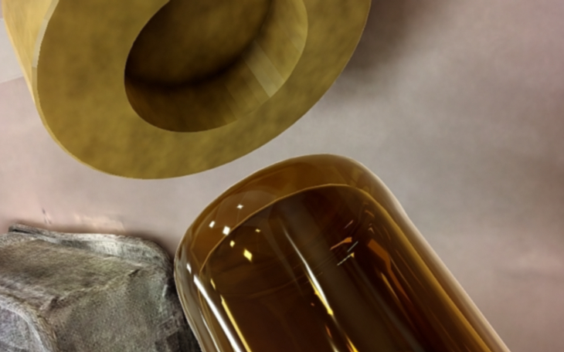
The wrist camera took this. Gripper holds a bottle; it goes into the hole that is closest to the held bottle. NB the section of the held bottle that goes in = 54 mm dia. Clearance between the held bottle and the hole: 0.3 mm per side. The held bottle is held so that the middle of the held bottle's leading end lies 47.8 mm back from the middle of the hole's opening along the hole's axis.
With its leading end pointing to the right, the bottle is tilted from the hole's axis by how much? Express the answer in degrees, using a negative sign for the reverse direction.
0.7

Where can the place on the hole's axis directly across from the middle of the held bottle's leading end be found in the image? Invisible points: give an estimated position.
[308, 193]

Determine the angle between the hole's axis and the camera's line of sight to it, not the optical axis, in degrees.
48.8 deg

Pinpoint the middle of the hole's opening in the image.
[221, 61]

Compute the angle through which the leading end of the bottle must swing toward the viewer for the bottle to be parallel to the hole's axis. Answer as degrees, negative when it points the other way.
4.8

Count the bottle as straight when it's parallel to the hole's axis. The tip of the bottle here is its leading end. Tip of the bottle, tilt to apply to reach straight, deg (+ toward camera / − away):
4.8°

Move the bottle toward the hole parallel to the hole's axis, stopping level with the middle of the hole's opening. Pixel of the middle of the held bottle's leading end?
[191, 89]

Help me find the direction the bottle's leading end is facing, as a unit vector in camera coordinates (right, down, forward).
[-0.43, -0.72, 0.54]

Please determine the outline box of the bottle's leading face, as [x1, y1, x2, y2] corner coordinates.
[174, 148, 359, 283]

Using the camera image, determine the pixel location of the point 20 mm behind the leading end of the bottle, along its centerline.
[311, 292]

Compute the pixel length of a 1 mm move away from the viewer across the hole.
2.5

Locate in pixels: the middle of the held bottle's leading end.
[271, 223]

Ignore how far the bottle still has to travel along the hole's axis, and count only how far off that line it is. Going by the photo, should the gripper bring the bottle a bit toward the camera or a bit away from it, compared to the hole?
A bit toward the camera, 3.1 mm.

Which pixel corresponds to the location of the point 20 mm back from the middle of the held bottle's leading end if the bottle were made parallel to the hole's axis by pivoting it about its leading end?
[314, 293]
